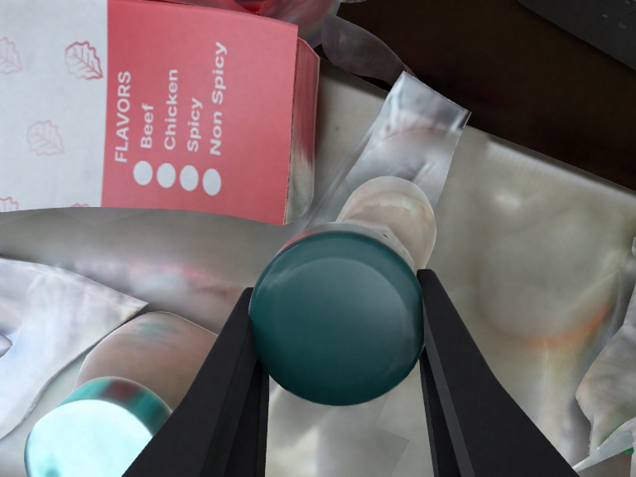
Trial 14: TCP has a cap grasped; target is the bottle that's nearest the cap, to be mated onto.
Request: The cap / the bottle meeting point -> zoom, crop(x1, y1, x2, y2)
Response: crop(210, 190, 480, 460)
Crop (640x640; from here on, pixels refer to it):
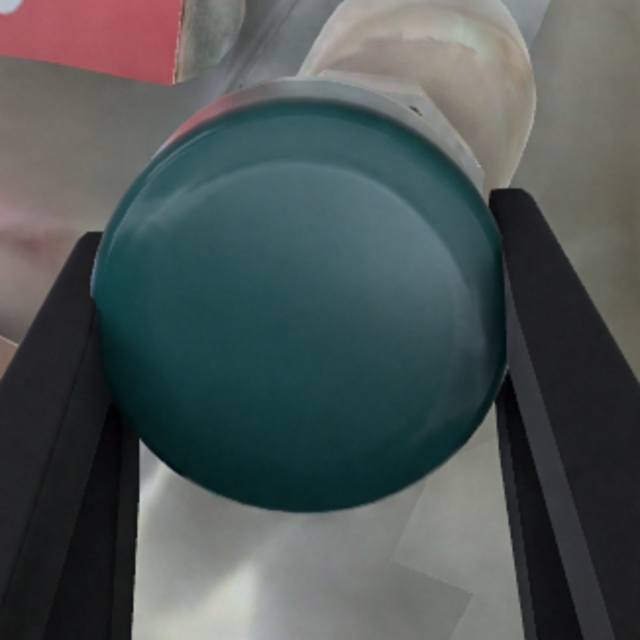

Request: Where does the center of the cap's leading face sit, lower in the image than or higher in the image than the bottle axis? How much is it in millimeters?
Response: Higher, 0.3 mm

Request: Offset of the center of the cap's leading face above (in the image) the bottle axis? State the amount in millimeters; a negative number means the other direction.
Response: 0.3

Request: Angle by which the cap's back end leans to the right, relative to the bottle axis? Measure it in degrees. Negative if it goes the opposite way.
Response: 1

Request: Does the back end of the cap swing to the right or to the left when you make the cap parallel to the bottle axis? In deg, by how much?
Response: Left, 1 deg

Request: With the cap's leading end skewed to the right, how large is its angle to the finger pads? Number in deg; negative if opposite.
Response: -1
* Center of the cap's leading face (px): [306, 254]
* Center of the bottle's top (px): [358, 208]
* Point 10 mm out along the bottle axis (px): [358, 227]
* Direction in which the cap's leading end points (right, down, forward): [0.06, -0.13, 0.99]

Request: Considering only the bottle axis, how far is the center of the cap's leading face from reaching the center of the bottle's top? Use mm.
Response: Hard to tell from nearly end-on: roughly 19 to 35 mm. A look from the side would settle it.
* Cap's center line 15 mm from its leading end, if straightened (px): [299, 295]
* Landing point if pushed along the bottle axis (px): [313, 205]
